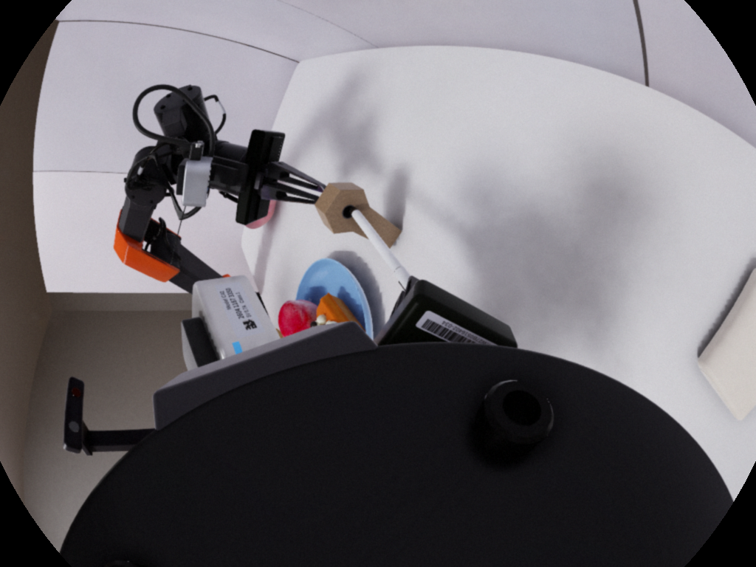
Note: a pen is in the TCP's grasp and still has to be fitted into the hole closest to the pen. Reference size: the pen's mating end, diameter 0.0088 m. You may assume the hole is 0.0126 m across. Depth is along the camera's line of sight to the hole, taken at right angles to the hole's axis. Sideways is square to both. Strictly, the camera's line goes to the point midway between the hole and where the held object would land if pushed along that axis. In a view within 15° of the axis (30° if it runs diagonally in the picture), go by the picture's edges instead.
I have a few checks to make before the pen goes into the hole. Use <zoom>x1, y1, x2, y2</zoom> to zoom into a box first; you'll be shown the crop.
<zoom>310, 150, 410, 250</zoom>
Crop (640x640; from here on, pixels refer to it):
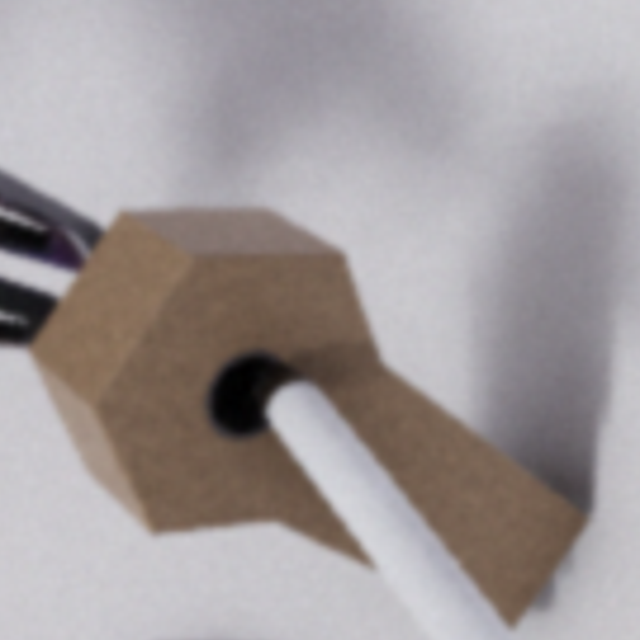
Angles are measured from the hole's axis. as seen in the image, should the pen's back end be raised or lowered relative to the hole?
it should be raised.
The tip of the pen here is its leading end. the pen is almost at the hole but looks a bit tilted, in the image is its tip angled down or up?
its tip is angled up.
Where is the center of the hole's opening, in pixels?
(249, 395)
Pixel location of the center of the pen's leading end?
(271, 376)
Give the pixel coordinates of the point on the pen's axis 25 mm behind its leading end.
(339, 464)
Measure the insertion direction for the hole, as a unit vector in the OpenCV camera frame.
[-0.55, -0.55, 0.63]
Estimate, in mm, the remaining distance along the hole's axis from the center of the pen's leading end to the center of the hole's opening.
0.4 mm
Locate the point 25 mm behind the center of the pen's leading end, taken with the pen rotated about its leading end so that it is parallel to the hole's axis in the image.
(358, 440)
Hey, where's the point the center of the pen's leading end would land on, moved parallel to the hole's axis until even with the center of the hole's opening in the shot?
(269, 375)
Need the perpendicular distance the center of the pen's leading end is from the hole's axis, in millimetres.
4.4
